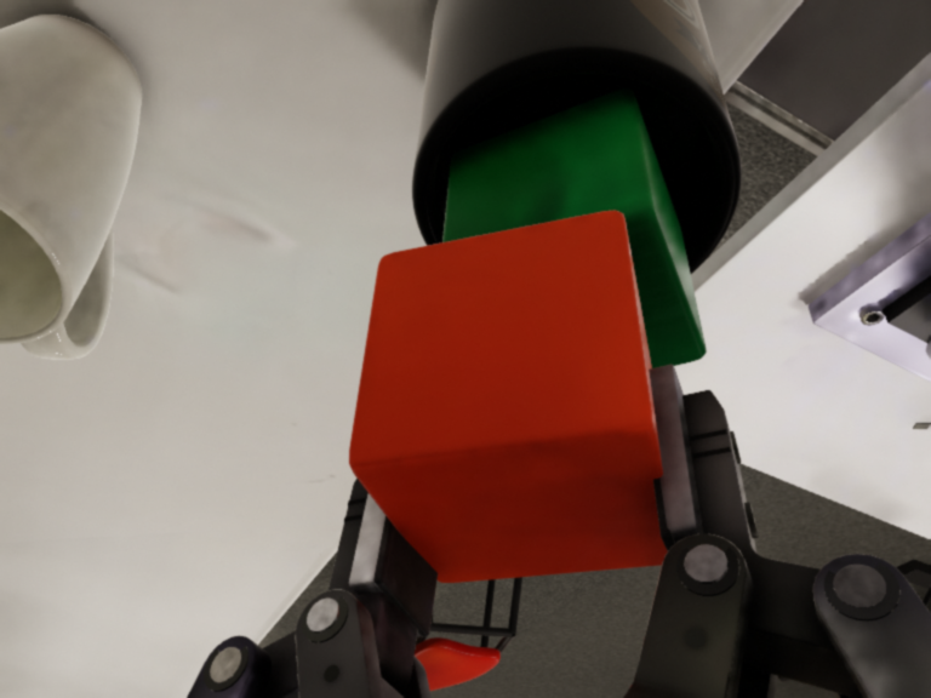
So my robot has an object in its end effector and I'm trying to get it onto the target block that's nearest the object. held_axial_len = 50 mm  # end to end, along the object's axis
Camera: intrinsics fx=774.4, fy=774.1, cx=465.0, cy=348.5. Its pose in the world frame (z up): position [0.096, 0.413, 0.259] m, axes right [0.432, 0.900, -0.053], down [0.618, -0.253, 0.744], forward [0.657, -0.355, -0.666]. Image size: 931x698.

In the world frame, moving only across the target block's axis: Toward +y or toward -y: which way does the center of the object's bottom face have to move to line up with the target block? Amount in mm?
+y, 7.6 mm

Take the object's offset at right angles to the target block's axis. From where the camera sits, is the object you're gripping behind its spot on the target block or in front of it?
In front

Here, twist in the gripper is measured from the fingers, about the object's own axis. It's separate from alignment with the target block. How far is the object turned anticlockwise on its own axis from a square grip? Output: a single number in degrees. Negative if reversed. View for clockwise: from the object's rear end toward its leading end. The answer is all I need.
-7

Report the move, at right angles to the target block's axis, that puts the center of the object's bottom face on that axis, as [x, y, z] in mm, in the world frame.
[14.5, 7.6, 0.0]

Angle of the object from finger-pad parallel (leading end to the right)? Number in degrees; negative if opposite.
1

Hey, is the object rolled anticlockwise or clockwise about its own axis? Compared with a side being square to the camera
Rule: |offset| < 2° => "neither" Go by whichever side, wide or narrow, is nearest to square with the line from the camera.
anticlockwise

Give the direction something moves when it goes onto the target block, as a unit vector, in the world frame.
[0.00, 0.00, -1.00]

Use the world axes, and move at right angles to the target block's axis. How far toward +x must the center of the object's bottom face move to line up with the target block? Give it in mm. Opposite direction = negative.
14.5

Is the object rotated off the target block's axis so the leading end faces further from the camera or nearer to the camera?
nearer

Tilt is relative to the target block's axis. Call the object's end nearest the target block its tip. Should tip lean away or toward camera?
away

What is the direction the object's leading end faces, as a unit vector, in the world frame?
[-0.04, 0.00, -1.00]

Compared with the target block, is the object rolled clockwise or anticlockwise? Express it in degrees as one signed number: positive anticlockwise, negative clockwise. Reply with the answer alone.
-9

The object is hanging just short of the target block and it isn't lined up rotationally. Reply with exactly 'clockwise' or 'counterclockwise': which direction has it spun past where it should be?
clockwise

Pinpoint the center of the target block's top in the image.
x=578, y=322

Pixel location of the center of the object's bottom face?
x=524, y=311

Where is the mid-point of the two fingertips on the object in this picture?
x=534, y=417

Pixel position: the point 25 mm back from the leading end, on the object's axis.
x=525, y=404

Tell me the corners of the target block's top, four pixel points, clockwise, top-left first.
x=435, y=281, x=654, y=211, x=709, y=360, x=520, y=406

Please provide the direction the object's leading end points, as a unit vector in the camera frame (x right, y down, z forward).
[0.04, -0.77, 0.64]

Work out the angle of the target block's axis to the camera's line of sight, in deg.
46°

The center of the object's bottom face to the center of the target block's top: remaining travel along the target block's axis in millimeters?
6.8 mm

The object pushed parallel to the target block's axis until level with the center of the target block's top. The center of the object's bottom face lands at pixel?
x=524, y=290

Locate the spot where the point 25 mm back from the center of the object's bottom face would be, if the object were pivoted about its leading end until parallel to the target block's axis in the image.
x=523, y=401
